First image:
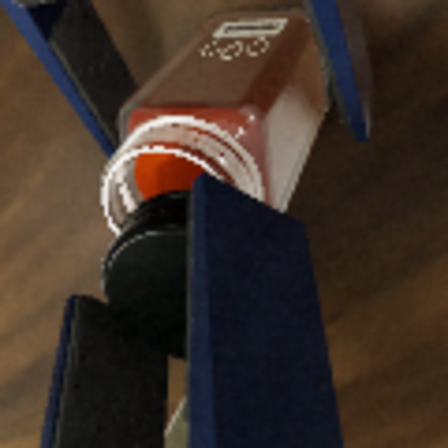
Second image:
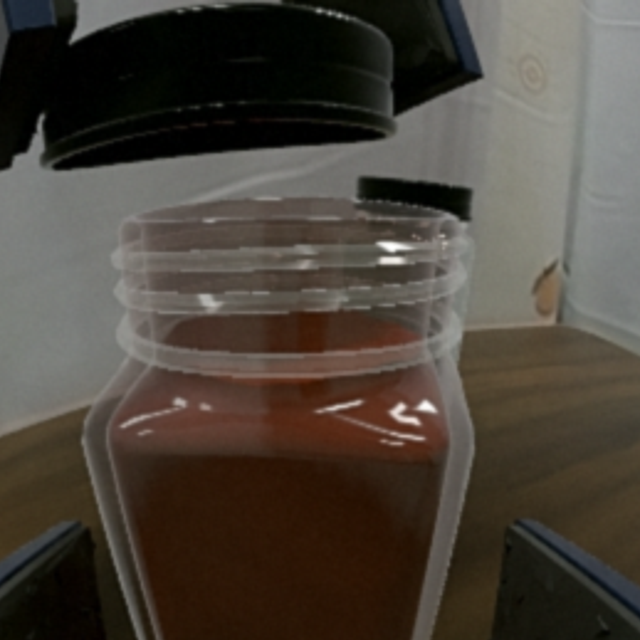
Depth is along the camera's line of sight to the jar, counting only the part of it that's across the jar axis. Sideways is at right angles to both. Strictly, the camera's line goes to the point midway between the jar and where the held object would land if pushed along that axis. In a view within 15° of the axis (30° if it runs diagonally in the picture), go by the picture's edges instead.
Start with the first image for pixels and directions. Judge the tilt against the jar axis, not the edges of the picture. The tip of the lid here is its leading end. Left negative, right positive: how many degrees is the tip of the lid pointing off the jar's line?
-3°

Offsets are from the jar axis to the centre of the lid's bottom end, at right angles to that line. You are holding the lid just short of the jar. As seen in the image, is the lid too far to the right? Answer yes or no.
Yes

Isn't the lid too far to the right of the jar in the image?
Yes

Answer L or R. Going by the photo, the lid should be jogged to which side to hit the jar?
L

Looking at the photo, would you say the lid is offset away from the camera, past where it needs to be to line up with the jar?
Yes
